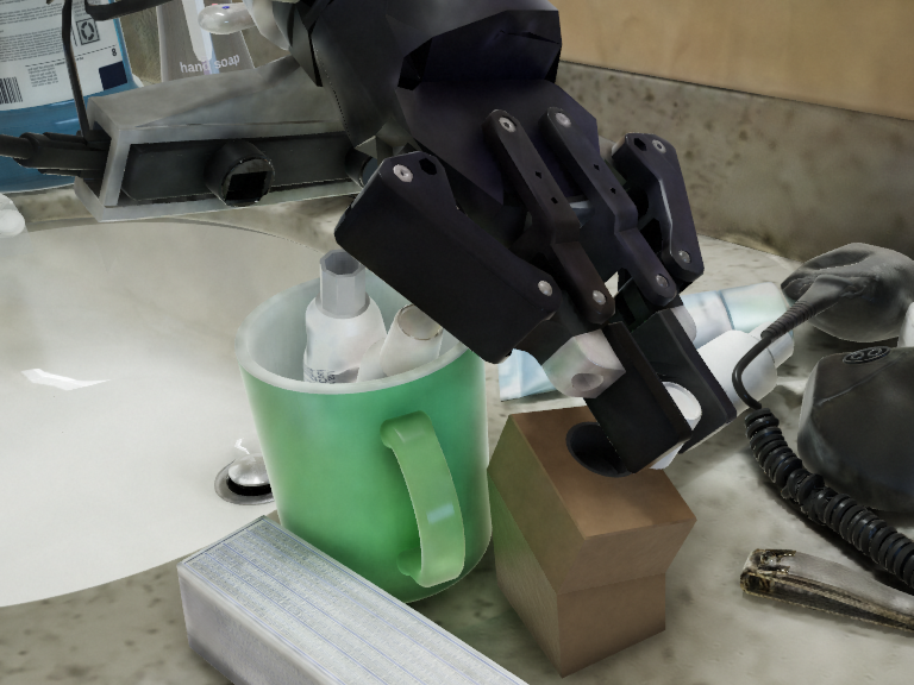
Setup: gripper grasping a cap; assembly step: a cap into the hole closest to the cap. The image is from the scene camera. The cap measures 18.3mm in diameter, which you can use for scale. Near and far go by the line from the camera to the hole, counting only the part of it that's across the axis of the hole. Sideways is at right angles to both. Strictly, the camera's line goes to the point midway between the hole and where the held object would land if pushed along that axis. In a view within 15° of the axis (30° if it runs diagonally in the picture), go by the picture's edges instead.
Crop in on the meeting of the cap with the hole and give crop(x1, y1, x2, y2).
crop(520, 290, 740, 510)
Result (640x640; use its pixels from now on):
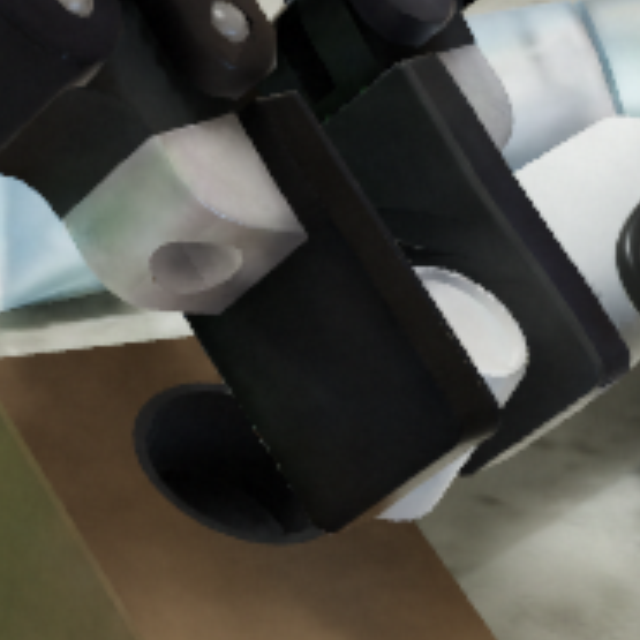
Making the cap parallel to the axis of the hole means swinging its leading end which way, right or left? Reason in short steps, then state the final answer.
Leading end at [357, 453]
10 mm back along its center line: [409, 386]
If it were straight, that would be at [394, 381]
The difference has a component of 15.2 px right
At about 10.5 px/mm, that's 15.2 / 10.5 = 1.4 mm
Its tail end leans asin(1.4 / 10) = 8° that way, so its leading end points left
So: Right
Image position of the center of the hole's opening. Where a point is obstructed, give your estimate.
[241, 461]
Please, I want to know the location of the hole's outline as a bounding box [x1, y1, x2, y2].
[145, 391, 335, 535]
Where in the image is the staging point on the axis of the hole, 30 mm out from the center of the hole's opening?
[350, 241]
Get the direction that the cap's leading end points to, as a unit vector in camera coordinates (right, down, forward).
[-0.41, 0.70, 0.58]
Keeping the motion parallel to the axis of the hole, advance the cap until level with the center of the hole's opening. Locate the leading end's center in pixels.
[335, 494]
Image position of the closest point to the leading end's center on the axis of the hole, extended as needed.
[261, 420]
